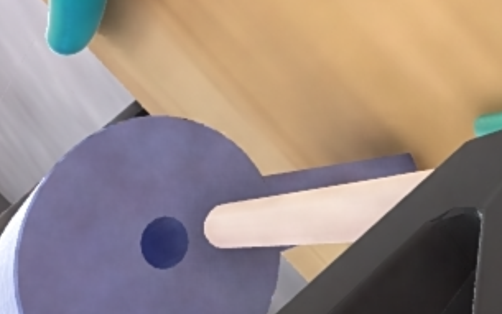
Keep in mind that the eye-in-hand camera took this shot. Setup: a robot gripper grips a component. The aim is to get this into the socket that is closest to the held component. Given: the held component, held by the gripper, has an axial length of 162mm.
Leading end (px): (216, 226)
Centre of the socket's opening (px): (165, 242)
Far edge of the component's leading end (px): (230, 218)
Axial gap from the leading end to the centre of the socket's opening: 10 mm
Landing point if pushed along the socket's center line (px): (197, 237)
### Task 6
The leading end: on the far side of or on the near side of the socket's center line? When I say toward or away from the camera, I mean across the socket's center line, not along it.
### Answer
Far side
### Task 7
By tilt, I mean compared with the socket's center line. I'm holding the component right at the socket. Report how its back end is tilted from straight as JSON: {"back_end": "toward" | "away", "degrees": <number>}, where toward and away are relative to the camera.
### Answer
{"back_end": "toward", "degrees": 2}
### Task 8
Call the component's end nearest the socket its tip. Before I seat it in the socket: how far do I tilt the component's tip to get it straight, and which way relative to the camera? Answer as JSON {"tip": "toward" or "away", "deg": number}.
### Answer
{"tip": "toward", "deg": 2}
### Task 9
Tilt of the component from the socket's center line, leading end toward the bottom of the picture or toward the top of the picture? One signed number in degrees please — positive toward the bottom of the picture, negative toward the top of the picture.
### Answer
-9
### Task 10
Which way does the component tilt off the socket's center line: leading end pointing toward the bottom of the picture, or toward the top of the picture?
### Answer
Up
